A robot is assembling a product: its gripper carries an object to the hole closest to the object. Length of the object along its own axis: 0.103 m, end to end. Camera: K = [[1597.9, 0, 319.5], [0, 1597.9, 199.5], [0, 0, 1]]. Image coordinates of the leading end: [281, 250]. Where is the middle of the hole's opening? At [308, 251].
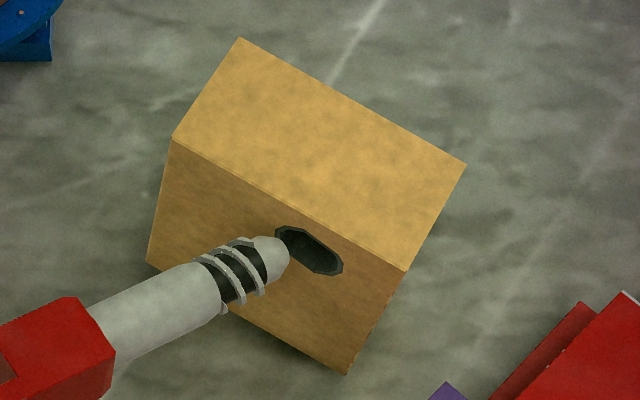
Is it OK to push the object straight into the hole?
Not yet. Tilt the object's rear end 29° right and 6° farther from the camera, pivoting on its leading end. Shift the object 5.3 mm right and 1.8 mm farther from the camera. Then push it straight in.
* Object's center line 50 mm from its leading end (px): [94, 341]
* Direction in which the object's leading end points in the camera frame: [0.79, -0.38, 0.48]
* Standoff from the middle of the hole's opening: 4.3 mm
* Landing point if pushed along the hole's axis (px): [290, 236]
